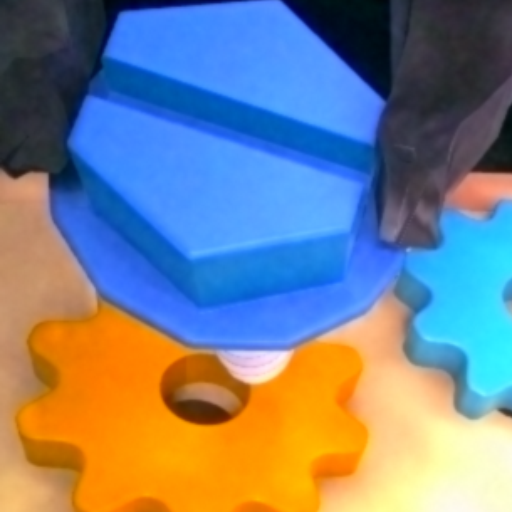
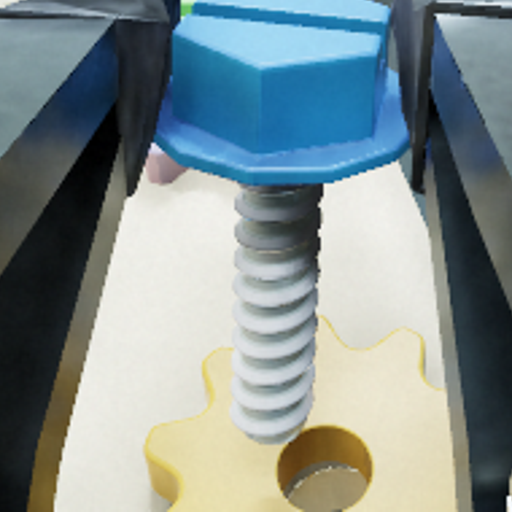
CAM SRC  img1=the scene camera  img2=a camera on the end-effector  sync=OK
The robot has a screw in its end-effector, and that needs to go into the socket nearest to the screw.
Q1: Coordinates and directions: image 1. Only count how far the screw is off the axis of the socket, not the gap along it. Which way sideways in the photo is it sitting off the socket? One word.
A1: right
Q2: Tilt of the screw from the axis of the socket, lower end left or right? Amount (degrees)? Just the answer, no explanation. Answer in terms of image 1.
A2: Right, 5 degrees
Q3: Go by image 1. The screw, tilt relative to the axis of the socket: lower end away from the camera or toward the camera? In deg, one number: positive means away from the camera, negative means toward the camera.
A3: 16
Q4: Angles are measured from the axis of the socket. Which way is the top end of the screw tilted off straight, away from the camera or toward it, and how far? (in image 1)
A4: Toward the camera, 16 degrees
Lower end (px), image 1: (256, 350)
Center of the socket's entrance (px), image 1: (206, 388)
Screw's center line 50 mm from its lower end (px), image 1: (240, 181)
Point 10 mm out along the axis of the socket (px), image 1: (208, 353)
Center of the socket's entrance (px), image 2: (324, 469)
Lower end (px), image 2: (271, 416)
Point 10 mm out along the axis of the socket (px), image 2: (321, 427)
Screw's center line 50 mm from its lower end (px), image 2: (282, 85)
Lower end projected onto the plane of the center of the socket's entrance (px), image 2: (277, 469)
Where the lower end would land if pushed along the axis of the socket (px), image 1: (249, 394)
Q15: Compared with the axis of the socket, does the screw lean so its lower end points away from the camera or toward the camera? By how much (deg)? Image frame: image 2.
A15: Toward, 15 degrees
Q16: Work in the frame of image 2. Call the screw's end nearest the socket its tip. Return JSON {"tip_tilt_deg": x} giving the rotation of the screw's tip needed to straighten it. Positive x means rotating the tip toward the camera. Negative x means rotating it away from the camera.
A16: {"tip_tilt_deg": -15}
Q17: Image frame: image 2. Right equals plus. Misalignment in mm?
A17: -6.7 mm
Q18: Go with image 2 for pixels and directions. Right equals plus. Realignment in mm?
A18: 6.7 mm
